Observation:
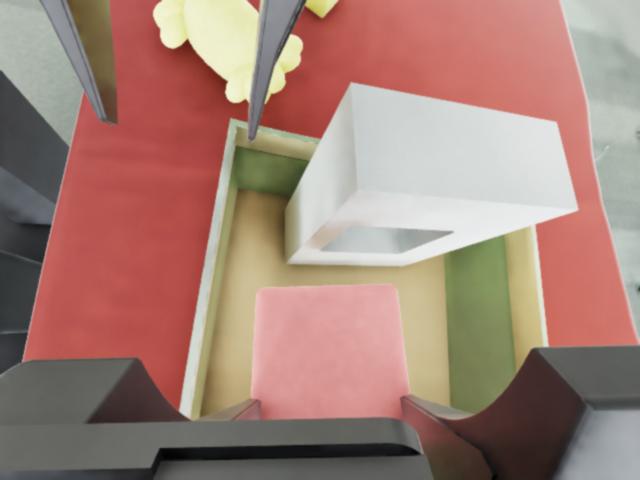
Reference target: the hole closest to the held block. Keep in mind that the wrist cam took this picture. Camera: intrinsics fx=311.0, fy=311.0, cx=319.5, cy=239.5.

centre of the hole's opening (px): [380, 242]
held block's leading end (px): [326, 297]
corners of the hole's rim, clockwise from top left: [317, 251], [351, 225], [457, 231], [399, 254]
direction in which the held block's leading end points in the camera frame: [-0.03, -0.93, 0.37]
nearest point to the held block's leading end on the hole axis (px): [384, 298]
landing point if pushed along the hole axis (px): [324, 234]
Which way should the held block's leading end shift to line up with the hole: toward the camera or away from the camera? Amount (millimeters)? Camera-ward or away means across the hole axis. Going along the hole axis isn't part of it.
Hard to tell from this view: somewhere between 22.0 mm away and 34.0 mm away. A closer look or another angle would help.
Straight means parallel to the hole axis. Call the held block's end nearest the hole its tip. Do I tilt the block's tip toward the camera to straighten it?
Yes.
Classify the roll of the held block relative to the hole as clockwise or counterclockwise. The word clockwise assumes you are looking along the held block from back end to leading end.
counterclockwise
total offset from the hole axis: 41.9 mm
